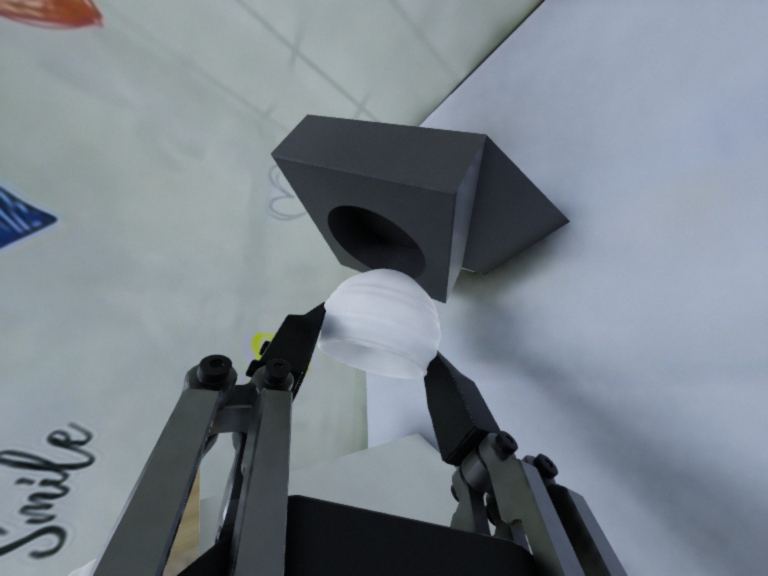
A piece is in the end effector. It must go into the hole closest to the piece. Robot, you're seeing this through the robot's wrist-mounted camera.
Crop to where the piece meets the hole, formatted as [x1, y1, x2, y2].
[340, 190, 610, 460]
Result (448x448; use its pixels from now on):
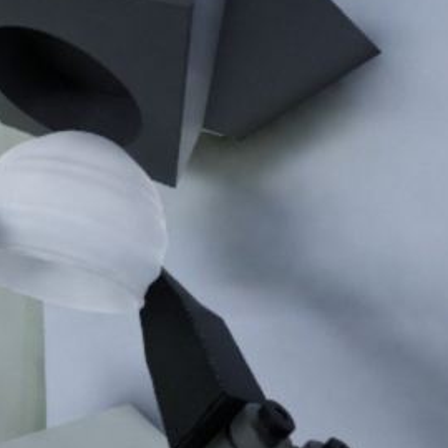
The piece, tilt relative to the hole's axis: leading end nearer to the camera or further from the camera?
further
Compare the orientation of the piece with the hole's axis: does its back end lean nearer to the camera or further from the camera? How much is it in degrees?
nearer, 11°
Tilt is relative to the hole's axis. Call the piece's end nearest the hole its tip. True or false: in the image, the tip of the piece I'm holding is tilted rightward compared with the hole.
False
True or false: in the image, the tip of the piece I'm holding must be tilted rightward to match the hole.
True
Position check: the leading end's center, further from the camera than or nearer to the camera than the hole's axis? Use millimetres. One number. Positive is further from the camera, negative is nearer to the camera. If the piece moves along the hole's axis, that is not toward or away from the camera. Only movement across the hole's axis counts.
-6.7
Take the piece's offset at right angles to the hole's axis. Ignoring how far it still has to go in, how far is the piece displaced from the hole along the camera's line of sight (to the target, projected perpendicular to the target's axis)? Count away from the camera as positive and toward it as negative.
-6.7 mm
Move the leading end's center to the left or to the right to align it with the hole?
left
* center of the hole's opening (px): [58, 95]
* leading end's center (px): [86, 156]
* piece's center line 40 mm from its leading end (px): [55, 269]
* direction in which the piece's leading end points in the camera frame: [0.24, -0.84, 0.49]
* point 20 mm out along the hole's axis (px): [32, 139]
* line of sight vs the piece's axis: 59°
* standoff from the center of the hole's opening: 18.3 mm
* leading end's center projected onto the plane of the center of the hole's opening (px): [108, 114]
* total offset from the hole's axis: 20.5 mm
